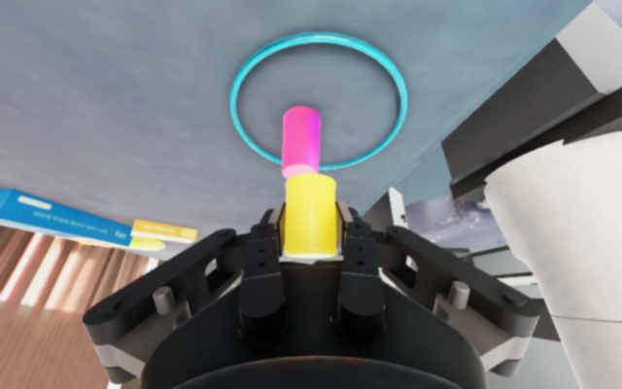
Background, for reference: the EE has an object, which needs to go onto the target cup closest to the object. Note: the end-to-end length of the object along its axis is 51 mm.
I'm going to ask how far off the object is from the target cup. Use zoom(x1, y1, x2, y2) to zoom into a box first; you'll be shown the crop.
zoom(230, 150, 390, 310)
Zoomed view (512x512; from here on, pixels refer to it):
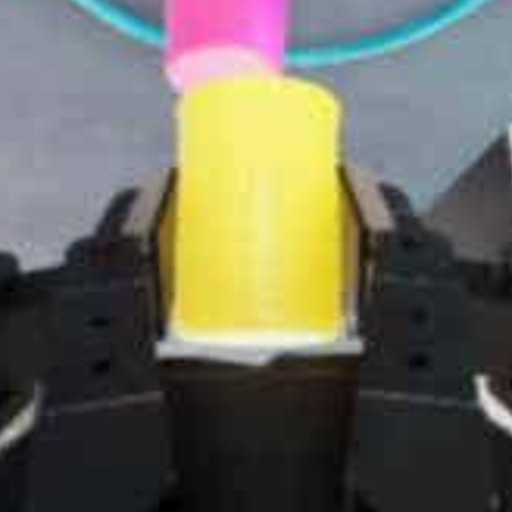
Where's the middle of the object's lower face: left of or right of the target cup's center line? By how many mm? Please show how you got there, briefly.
Leading end at (258, 111), target cup at (224, 79)
Gap along the axis ≈ 9.4 mm
Pushed straight on, it lands at (258, 76)
Its miss has a component of 34.5 px right
Scale that way ≈ 4.2 px/mm
Offset = 34.5 / 4.2 = 8.2 mm
Answer: right, 8.2 mm
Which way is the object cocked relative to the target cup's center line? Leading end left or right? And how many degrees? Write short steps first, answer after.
Leading end at (258, 111)
50 mm back along its center line: (257, 333)
If it were straight, that would be at (255, 330)
The difference has a component of 2.2 px right
At about 4.92 px/mm, that's 2.2 / 4.92 = 0.4 mm
Its rear end leans asin(0.4 / 50) = 0° that way
Answer: 0°
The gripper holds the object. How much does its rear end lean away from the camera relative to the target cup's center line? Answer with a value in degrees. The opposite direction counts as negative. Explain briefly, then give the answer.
If it were straight, the object would be seen about 62° from end-on
It's seen about 66° from end-on
Its rear end leans 66 - 62 = 4° away from the camera, so its leading end points toward the camera
Answer: 4
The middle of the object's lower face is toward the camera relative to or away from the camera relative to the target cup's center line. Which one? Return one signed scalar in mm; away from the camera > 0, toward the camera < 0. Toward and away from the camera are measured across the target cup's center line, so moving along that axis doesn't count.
-1.9
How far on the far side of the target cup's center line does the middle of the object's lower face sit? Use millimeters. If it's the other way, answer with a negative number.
-1.9
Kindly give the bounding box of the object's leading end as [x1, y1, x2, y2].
[177, 75, 338, 140]
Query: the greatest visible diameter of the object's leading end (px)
161 px
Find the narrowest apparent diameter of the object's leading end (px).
65 px
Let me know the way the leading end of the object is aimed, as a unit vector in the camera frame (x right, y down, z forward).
[0.00, -0.93, 0.36]
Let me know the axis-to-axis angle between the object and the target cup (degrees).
4°
